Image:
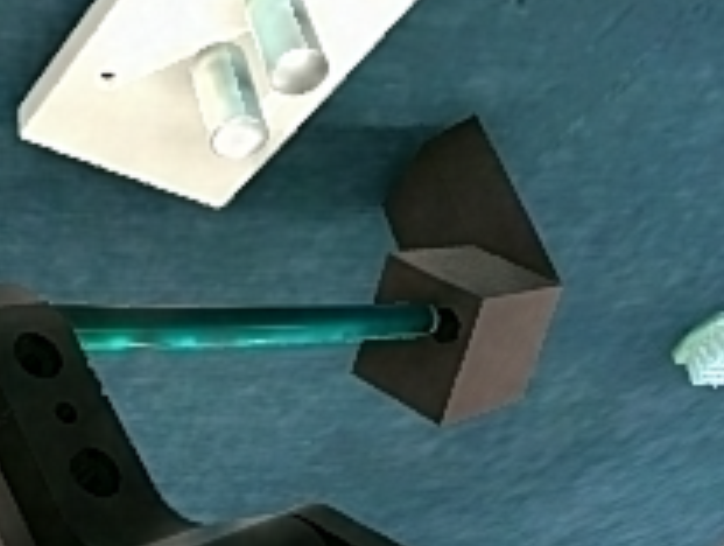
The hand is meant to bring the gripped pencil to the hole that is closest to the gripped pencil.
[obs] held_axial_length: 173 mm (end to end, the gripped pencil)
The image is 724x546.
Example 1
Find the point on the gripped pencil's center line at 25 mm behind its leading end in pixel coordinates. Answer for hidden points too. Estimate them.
(356, 322)

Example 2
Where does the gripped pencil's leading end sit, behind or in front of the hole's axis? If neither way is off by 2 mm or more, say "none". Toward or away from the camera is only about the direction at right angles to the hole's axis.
behind

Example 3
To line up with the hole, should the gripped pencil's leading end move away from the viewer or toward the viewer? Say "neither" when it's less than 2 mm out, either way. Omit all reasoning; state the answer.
toward

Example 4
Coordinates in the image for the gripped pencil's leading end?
(428, 319)

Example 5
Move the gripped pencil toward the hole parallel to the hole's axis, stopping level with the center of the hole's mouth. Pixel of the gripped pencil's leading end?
(431, 318)

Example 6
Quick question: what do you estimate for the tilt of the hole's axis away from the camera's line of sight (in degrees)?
34

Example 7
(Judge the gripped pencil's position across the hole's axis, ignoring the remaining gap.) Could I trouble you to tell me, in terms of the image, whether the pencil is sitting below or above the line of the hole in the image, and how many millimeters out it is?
Above, 2 mm

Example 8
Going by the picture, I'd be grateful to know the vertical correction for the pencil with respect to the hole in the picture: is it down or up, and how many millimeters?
Down, 2 mm

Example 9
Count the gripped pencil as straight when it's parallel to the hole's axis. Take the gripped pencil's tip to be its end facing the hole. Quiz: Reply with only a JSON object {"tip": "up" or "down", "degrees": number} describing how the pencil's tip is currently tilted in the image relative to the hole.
{"tip": "down", "degrees": 4}

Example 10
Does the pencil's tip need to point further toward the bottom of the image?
No

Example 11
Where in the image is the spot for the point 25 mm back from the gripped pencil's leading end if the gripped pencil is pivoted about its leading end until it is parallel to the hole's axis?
(355, 331)

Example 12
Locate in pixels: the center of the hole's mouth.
(444, 326)

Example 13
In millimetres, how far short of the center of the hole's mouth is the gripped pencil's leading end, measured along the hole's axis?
1 mm
